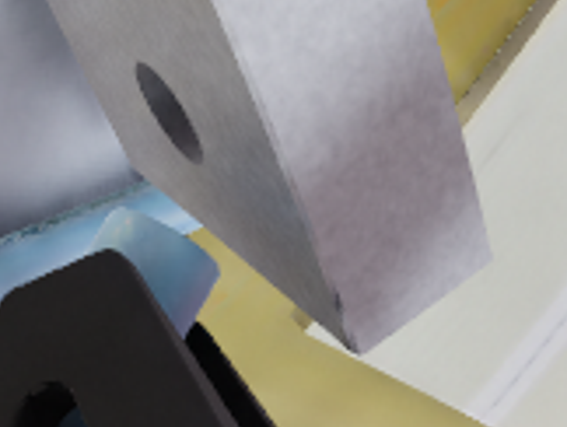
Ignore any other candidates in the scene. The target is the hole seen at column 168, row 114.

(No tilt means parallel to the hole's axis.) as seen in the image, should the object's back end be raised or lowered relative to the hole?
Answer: it should be raised.
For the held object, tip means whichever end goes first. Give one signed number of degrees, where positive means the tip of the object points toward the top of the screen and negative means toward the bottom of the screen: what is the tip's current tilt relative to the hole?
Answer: 25
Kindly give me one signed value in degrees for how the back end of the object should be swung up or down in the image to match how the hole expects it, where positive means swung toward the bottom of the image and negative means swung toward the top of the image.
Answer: -25°
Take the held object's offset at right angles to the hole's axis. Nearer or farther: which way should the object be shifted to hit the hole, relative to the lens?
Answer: Farther
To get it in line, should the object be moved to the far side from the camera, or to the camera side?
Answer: To the far side from the camera, 11.0 mm.
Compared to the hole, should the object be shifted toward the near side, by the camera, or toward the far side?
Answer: Toward the far side, 11.0 mm.
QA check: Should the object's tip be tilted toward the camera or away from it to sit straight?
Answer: The tip should be tilted 6° toward the camera.
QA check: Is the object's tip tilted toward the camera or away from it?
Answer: The tip is tilted 6° away from the camera.
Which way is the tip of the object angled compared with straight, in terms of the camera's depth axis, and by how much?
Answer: Away from the camera, 6°
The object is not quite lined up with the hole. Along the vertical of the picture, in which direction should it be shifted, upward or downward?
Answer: Upward
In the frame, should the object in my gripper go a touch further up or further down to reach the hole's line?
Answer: up
